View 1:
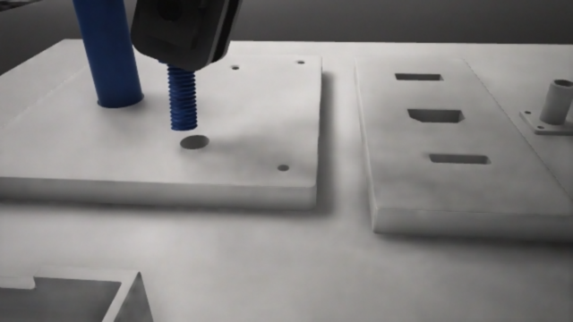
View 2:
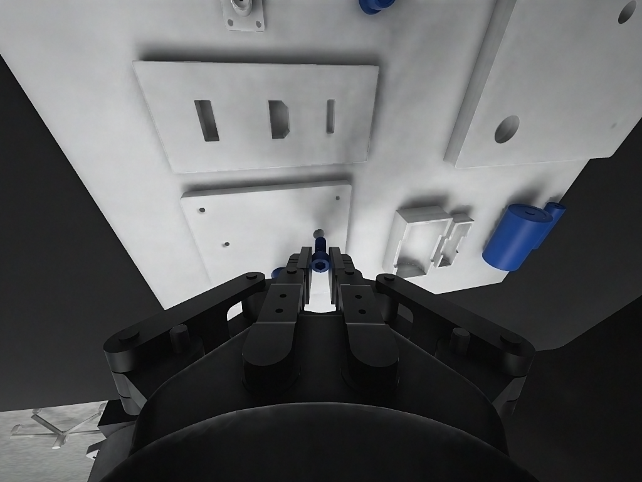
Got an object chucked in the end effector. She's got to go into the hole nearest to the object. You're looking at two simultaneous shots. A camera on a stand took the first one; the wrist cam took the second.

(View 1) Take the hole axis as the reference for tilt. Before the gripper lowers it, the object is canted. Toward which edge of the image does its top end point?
Right
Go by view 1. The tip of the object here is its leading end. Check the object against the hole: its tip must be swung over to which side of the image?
Right
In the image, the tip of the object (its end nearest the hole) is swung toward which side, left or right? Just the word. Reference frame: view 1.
left
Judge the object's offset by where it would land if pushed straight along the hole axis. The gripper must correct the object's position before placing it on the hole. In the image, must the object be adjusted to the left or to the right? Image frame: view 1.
To the right
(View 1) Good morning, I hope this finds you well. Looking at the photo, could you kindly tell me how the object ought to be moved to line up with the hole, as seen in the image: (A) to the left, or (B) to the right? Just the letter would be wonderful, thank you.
B
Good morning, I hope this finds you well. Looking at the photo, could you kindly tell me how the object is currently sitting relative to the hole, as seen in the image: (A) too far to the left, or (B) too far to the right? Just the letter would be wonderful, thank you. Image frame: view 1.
A
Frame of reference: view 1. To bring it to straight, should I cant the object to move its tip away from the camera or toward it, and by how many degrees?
Tip away from the camera, 12°
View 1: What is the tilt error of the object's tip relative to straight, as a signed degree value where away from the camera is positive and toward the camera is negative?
-12°
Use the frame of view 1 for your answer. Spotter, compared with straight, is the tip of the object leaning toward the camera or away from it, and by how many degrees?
Toward the camera, 12°
